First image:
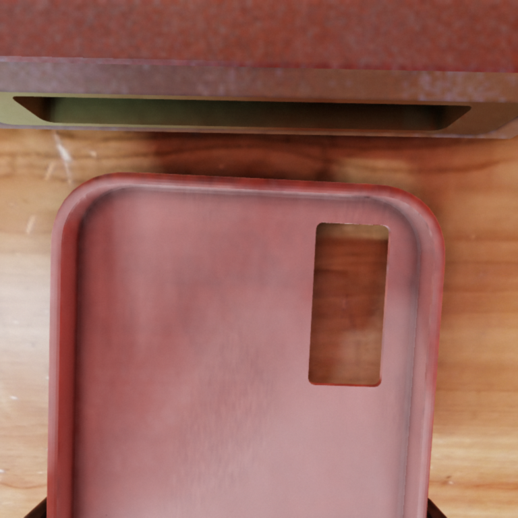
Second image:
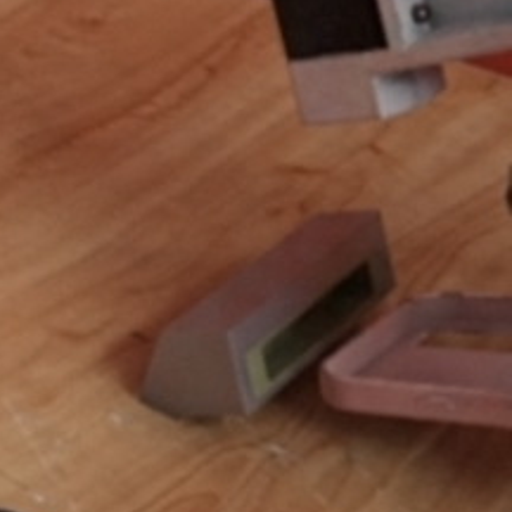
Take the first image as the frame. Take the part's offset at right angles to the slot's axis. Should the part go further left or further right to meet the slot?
left

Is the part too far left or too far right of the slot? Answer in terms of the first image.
right

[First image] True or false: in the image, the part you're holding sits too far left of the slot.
False

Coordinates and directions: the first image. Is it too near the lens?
No

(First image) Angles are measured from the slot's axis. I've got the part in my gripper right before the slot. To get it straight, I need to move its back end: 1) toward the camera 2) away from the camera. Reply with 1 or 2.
1

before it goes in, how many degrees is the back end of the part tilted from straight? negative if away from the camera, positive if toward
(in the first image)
-5°

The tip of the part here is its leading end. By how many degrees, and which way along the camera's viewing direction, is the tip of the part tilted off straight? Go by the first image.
5° toward the camera
